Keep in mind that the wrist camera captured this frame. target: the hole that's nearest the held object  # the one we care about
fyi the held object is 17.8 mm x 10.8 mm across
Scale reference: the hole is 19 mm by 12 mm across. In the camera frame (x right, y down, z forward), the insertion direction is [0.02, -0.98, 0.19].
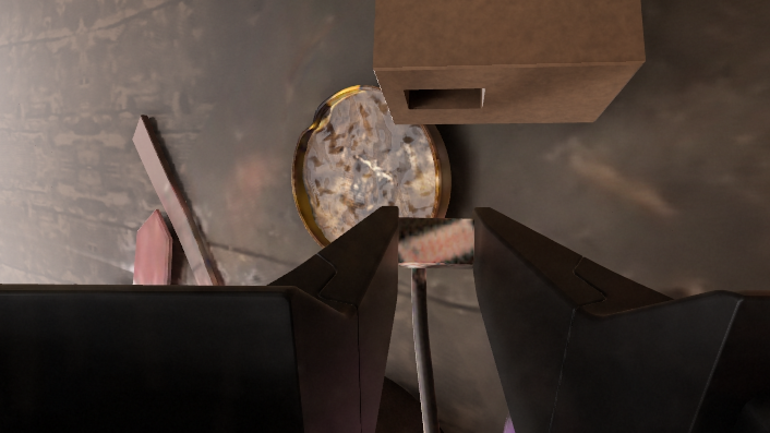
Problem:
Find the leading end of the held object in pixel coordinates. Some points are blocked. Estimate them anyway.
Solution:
(435, 222)

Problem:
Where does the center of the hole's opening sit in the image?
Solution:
(444, 99)

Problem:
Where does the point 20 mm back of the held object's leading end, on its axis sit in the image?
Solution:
(433, 309)

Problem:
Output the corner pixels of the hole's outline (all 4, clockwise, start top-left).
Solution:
(403, 89), (485, 88), (482, 108), (408, 109)

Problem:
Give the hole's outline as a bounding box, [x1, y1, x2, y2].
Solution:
[403, 88, 485, 109]

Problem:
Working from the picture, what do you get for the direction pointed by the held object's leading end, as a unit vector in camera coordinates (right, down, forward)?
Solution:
[0.04, -0.97, 0.26]

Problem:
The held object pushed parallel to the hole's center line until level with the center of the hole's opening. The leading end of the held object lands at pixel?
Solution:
(437, 103)

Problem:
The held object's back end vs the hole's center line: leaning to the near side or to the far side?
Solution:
near side

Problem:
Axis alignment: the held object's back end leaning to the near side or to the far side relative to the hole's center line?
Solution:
near side

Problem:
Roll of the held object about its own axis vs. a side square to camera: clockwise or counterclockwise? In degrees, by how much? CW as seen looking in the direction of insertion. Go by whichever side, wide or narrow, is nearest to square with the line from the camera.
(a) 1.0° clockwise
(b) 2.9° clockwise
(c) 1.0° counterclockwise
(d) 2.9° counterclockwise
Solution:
d

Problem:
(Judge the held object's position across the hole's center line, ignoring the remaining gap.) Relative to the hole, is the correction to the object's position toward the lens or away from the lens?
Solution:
Toward the lens

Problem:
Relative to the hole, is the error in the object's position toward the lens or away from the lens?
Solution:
Away from the lens

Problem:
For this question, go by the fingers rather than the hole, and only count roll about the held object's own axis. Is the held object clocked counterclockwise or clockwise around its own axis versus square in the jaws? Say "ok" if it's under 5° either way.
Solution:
counterclockwise
